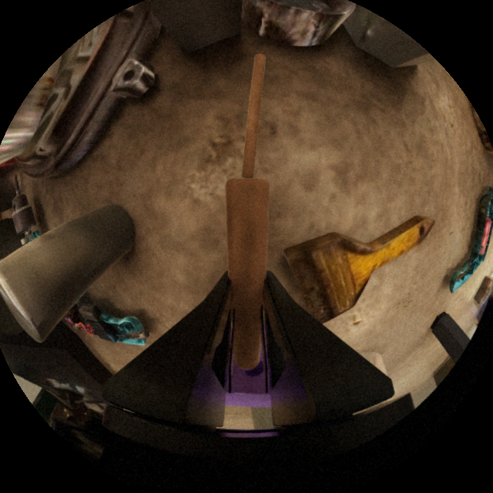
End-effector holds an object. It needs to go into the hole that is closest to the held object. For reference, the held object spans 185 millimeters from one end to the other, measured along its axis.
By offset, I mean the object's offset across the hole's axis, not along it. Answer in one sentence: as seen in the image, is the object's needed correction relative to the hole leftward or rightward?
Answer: Its needed correction is rightward.
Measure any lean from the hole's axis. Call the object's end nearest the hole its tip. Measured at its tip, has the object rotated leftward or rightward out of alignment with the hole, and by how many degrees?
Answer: Leftward, 8°
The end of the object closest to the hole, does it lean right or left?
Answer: It leans left.
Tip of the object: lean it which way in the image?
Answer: Right
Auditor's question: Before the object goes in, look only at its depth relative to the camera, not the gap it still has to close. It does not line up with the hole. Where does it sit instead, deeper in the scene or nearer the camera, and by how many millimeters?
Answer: Nearer the camera, 9.8 mm
